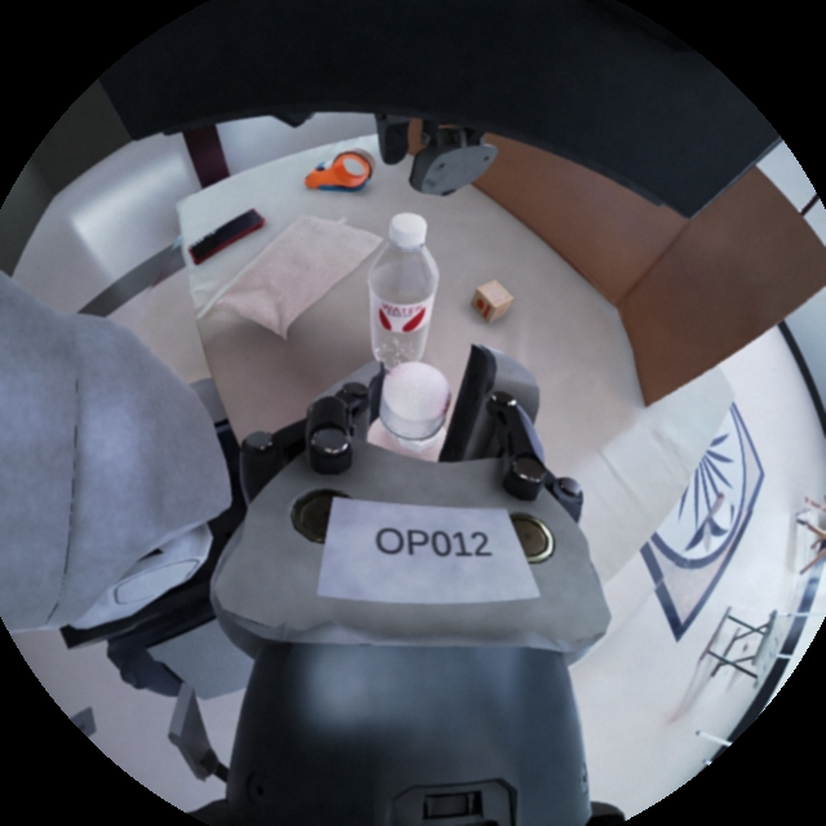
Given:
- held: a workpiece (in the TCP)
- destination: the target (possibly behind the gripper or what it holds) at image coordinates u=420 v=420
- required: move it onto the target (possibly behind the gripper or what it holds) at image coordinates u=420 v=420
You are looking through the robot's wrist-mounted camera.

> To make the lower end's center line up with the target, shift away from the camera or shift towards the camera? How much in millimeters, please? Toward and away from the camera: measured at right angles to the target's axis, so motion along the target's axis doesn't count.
away, 3 mm
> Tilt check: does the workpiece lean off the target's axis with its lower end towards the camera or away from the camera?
towards
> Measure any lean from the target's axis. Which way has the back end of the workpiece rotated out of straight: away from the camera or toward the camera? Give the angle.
Away from the camera, 8°
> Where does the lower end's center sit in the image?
[412, 410]
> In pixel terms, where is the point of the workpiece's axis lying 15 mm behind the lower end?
[416, 394]
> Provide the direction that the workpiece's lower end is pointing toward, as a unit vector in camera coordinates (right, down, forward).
[-0.13, 0.46, 0.88]
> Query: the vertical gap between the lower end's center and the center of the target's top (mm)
19 mm
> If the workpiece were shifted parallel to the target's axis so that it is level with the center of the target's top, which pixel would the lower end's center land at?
[409, 422]
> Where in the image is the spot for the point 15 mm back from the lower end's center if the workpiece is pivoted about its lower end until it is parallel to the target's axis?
[415, 398]
